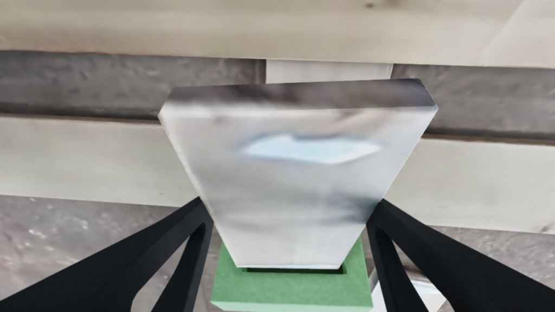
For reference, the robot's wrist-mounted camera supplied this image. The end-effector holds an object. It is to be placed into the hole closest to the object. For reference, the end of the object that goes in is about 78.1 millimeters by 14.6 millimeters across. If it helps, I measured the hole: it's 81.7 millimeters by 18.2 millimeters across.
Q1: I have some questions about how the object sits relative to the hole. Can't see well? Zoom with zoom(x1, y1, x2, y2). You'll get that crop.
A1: zoom(190, 40, 440, 290)
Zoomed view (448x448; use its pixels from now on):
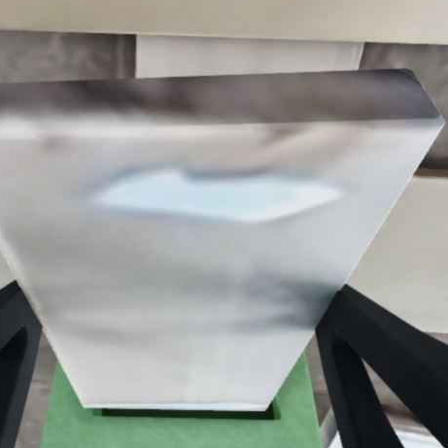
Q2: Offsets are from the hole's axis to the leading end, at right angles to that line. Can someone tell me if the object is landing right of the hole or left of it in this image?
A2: It's landing left of it.
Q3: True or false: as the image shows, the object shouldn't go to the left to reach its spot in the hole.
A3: True
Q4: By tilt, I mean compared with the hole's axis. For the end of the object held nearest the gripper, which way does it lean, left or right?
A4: right
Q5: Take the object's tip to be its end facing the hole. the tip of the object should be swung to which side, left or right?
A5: right
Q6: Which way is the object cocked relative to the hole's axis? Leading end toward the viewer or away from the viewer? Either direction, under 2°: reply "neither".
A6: neither
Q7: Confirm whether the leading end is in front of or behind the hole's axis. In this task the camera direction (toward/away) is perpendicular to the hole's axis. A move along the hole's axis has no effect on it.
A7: behind
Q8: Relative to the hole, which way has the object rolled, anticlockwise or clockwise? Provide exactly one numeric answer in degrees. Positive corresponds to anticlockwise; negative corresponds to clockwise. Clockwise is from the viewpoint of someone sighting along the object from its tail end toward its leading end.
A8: 1
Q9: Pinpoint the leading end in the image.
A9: (172, 392)
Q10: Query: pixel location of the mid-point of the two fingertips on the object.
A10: (176, 290)
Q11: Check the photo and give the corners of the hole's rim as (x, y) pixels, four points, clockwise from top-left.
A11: (97, 374), (275, 376), (281, 420), (91, 416)
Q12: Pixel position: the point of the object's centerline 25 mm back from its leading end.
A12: (172, 372)
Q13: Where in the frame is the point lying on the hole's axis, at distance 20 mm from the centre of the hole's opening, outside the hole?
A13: (182, 380)
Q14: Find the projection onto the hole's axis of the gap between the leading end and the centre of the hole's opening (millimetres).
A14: 5
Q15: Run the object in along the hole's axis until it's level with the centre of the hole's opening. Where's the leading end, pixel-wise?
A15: (173, 396)
